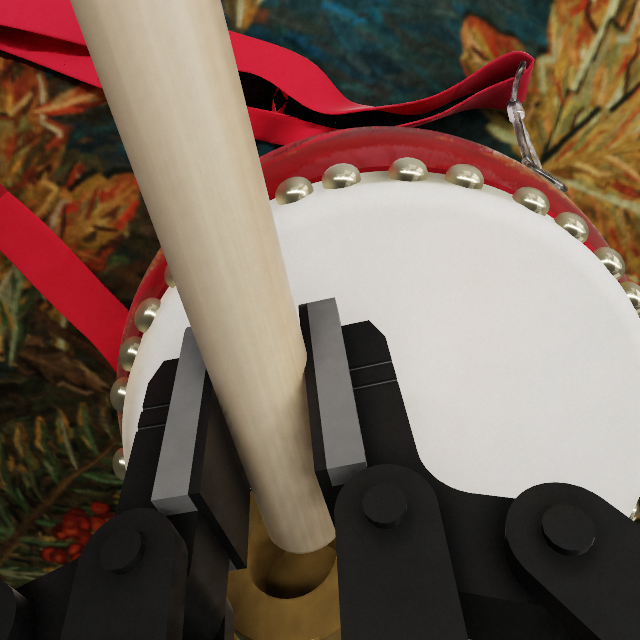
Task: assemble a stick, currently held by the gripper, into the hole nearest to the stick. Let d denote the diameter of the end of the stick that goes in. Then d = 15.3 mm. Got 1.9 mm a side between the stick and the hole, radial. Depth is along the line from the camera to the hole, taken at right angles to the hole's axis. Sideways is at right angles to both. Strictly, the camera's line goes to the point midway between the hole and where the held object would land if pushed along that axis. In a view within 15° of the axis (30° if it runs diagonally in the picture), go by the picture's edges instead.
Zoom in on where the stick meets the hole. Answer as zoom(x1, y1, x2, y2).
zoom(140, 260, 490, 610)
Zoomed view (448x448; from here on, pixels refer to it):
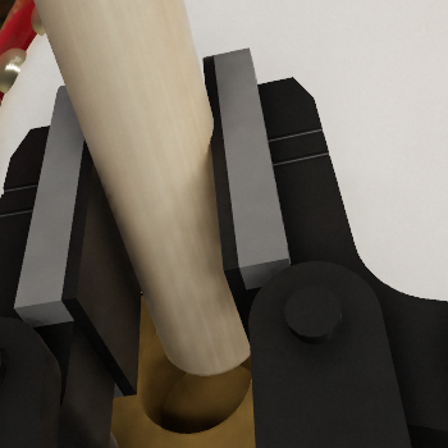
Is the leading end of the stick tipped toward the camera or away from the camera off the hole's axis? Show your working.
If it were straight, the stick would be seen about 30° from end-on
It's seen about 42° from end-on
Its tail end leans 42 - 30 = 12° away from the camera, so its leading end points toward the camera
So: toward
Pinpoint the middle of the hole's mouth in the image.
(193, 370)
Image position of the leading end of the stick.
(213, 336)
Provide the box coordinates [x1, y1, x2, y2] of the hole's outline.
[135, 314, 252, 433]
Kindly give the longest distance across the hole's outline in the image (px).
125 px
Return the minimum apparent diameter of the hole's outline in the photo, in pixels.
110 px
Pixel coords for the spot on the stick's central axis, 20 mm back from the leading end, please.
(183, 235)
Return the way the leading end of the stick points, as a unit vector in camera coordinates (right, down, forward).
[0.20, 0.86, 0.47]
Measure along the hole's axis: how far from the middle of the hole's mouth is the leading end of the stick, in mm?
9.6 mm
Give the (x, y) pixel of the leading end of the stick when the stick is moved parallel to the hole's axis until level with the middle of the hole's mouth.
(226, 366)
